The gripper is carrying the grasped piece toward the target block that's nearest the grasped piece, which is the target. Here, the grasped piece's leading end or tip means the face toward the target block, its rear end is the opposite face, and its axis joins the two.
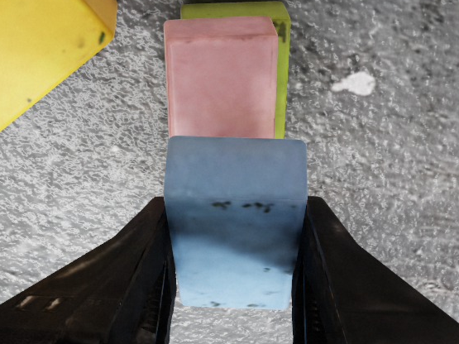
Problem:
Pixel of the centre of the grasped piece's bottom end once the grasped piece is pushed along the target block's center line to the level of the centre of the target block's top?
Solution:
[223, 140]
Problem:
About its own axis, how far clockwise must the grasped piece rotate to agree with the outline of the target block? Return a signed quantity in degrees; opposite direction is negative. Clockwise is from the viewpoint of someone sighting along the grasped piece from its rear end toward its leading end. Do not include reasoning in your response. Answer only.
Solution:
+1.2
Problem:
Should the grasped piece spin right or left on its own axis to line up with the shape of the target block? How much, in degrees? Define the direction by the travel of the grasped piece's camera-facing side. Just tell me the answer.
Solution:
Right, 1.2°
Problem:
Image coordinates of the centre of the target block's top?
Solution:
[222, 140]
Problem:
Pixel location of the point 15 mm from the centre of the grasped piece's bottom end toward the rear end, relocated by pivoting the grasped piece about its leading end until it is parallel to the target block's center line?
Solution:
[244, 242]
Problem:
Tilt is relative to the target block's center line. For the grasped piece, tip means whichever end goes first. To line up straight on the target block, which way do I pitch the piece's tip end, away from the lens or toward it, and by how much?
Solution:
Away from the lens, 26.0°
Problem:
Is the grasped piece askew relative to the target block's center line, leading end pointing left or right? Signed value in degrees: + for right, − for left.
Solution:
+12.3
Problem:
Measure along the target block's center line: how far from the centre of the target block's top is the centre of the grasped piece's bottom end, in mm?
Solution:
32.6 mm
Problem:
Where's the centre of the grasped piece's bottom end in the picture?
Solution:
[236, 205]
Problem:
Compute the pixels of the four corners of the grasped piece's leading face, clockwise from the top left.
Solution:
[167, 132], [307, 136], [288, 259], [184, 255]
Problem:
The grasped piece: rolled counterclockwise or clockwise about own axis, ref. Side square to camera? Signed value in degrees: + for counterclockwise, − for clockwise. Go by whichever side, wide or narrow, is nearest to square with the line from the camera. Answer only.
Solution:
+1.0
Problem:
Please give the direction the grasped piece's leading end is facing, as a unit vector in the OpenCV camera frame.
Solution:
[0.06, -0.87, 0.48]
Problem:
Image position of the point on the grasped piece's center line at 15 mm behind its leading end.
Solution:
[234, 261]
